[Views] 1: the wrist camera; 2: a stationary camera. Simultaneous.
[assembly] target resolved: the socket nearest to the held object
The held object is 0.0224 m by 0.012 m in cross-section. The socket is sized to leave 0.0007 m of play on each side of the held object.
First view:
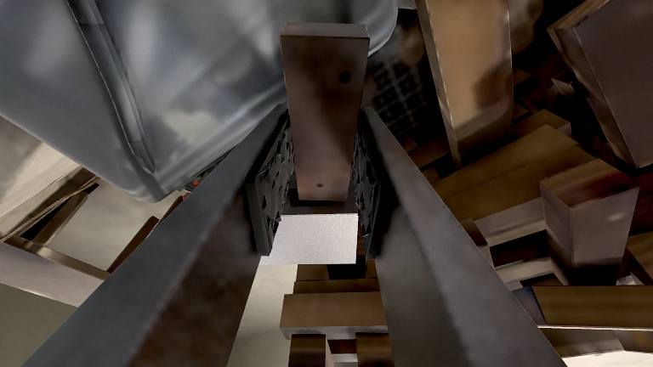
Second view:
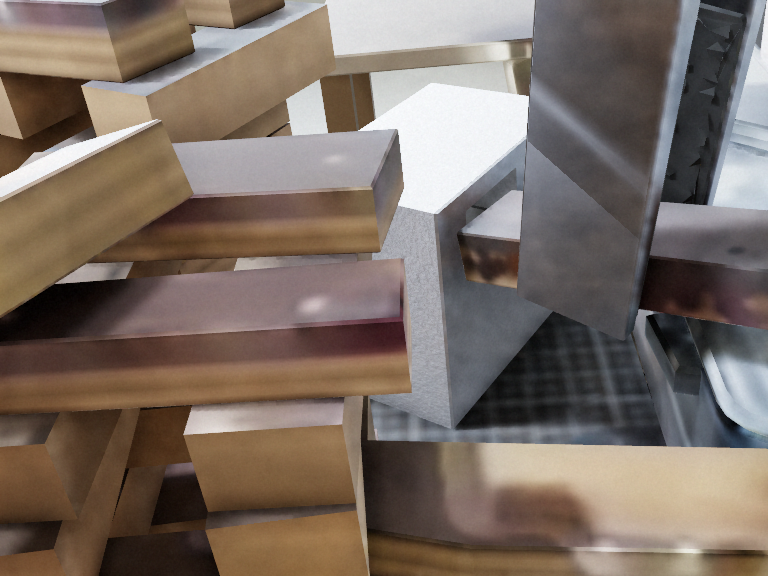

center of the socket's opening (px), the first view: (308, 196)
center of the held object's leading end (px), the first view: (323, 191)
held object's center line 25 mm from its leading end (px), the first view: (323, 151)
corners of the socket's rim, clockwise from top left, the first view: (286, 188), (332, 187), (332, 206), (282, 207)
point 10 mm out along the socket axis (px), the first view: (306, 181)
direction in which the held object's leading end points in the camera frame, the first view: [-0.02, 0.66, 0.75]
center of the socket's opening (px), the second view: (492, 214)
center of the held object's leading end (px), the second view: (488, 234)
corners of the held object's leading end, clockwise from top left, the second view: (454, 232), (511, 189), (519, 236), (465, 281)
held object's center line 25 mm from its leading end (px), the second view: (589, 246)
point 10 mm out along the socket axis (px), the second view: (532, 222)
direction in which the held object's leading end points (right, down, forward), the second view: [-0.75, -0.14, 0.65]
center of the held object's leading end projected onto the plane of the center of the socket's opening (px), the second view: (477, 231)
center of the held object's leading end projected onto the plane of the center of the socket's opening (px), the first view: (323, 195)

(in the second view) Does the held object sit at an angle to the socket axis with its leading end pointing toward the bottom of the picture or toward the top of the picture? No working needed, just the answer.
down

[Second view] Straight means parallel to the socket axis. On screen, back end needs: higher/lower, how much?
Lower, 5°

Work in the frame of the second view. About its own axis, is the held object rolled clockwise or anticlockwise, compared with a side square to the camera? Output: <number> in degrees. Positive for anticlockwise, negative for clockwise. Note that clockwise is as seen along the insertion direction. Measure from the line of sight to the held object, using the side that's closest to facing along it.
30

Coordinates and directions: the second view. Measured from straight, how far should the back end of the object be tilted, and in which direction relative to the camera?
9°, away from the camera

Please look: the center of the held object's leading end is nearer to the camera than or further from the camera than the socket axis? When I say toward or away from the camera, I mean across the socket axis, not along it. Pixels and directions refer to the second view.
nearer
